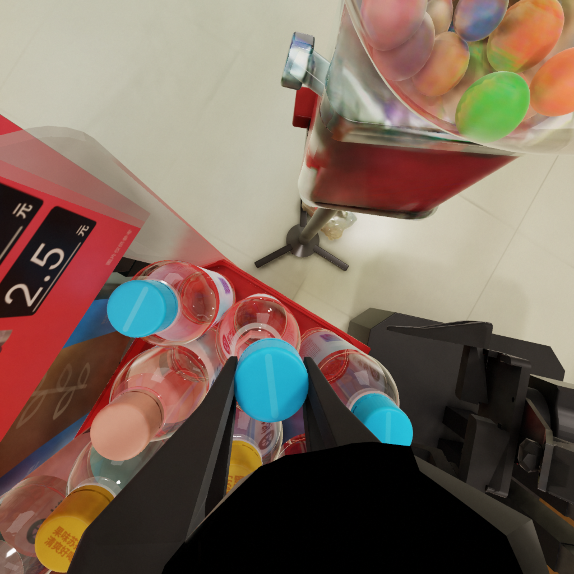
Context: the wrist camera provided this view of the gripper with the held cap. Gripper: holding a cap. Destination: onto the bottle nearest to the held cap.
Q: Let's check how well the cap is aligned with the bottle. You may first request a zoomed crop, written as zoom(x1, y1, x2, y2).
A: zoom(210, 320, 330, 440)
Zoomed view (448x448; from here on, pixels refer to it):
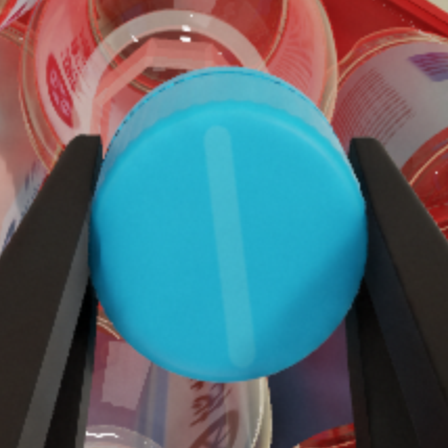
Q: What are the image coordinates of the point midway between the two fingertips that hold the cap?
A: (225, 171)
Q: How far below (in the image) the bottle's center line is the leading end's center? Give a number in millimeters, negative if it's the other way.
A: 1.0
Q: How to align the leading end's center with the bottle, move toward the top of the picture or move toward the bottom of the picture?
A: Up
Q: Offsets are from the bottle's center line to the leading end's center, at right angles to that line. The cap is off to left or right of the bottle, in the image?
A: Right
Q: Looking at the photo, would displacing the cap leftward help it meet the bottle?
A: Yes
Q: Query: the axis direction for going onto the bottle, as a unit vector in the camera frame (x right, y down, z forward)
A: [-0.07, 0.00, 1.00]
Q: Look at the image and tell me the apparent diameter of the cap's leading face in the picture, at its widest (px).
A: 252 px
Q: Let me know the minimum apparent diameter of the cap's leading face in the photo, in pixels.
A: 244 px
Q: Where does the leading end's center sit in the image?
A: (224, 190)
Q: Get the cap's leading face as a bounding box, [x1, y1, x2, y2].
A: [99, 66, 347, 314]
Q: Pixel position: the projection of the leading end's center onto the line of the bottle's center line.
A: (165, 183)
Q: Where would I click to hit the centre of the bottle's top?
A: (171, 139)
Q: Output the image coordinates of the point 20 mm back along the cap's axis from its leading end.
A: (229, 245)
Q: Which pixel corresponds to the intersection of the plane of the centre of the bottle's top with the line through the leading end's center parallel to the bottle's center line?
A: (221, 146)
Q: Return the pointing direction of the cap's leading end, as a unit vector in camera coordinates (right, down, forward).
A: [-0.08, 0.01, 1.00]
